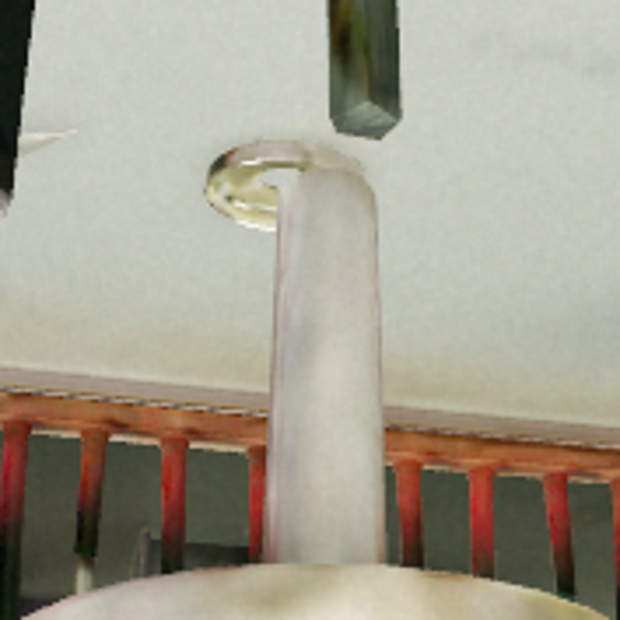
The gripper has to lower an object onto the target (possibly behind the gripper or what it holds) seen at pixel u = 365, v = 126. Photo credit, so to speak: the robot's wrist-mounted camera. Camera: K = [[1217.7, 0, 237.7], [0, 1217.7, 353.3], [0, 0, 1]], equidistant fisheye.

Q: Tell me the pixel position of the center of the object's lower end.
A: [327, 203]
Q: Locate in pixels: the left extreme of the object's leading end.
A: [277, 202]
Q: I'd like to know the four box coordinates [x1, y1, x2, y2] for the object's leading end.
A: [277, 167, 376, 236]
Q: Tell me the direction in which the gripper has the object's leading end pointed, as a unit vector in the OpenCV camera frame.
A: [0.05, -0.79, 0.61]
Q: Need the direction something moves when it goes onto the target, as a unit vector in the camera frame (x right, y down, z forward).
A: [0.05, -0.95, 0.32]
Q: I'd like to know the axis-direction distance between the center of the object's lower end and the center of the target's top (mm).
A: 7
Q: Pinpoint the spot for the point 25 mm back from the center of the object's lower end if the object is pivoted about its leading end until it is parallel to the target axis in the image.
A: [320, 395]
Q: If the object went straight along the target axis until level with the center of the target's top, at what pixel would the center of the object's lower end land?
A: [328, 150]
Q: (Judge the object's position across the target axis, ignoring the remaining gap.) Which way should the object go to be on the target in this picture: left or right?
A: right
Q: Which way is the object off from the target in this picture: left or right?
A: left
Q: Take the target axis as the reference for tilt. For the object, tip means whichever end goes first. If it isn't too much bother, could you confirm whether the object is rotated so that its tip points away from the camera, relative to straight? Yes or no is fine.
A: Yes
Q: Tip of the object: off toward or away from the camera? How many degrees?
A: Away, 19°
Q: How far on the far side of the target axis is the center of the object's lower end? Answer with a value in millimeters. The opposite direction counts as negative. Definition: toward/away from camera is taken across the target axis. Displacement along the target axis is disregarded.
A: 7
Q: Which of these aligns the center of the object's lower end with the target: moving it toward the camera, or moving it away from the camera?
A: toward
